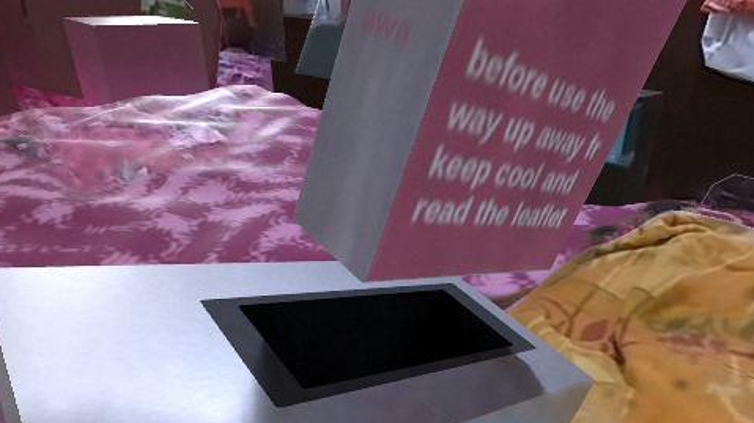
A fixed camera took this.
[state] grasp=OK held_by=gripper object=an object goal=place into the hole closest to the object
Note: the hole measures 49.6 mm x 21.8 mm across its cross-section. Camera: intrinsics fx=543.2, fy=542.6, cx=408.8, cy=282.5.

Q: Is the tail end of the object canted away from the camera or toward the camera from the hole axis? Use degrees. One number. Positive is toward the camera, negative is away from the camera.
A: 1
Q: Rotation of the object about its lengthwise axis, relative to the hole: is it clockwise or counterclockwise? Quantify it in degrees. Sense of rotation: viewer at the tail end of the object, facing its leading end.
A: 0 degrees
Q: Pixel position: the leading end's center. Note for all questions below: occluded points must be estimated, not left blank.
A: (435, 248)
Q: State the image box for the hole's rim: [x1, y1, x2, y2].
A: [237, 289, 513, 389]
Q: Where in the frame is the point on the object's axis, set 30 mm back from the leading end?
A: (505, 73)
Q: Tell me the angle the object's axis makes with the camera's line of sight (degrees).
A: 71 degrees
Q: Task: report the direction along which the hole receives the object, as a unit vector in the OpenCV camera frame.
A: [-0.33, 0.86, 0.39]
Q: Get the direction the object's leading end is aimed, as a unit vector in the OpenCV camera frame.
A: [-0.33, 0.85, 0.40]
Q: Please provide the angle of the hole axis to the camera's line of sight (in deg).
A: 62 degrees
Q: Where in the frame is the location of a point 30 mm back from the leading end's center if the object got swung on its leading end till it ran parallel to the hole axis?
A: (504, 72)
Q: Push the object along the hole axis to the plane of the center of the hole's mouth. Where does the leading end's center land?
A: (404, 328)
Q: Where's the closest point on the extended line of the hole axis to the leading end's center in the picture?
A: (421, 245)
